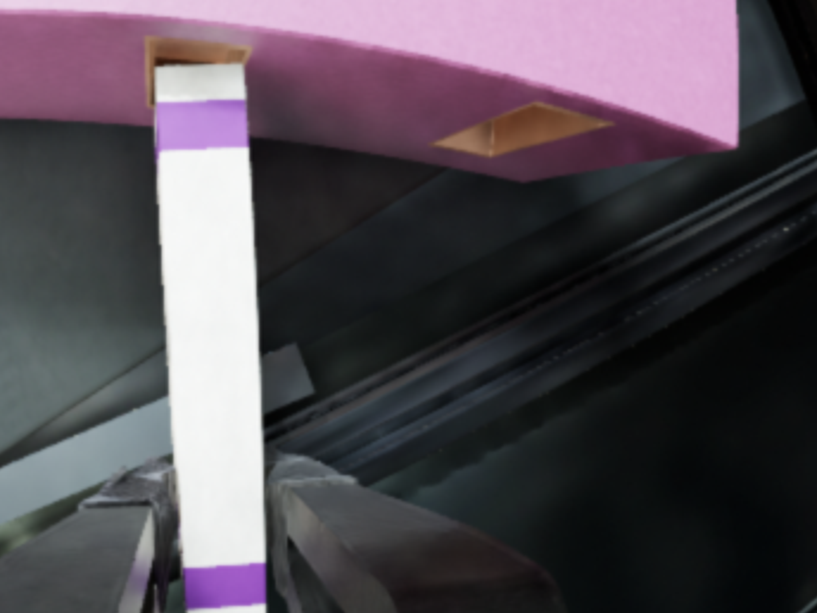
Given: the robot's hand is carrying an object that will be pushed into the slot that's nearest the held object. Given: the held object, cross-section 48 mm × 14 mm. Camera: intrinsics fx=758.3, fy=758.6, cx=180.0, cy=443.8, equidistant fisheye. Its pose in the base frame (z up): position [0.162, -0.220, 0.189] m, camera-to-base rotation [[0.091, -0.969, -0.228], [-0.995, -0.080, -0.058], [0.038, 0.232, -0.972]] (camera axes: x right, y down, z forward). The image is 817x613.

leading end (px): (191, 97)
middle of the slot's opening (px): (190, 82)
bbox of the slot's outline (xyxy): [149, 40, 246, 112]
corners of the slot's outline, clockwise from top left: (149, 40), (246, 50), (219, 112), (150, 105)
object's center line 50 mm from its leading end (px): (206, 358)
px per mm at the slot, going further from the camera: 1.3
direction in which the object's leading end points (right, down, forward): [-0.06, -0.97, -0.23]
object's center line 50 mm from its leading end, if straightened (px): (167, 358)
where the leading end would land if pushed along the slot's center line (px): (192, 85)
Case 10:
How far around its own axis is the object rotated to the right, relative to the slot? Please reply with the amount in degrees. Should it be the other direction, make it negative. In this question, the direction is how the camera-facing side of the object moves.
0
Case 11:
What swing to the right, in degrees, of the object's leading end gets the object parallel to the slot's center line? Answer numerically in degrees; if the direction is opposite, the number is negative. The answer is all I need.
8
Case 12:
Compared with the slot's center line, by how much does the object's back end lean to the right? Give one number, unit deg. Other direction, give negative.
8
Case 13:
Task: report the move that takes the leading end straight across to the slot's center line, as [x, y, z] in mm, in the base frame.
[0.0, 0.6, 2.8]
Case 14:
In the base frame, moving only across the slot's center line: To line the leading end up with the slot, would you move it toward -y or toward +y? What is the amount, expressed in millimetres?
+y, 0.6 mm
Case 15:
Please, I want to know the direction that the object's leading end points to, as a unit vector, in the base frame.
[0.99, 0.15, 0.00]
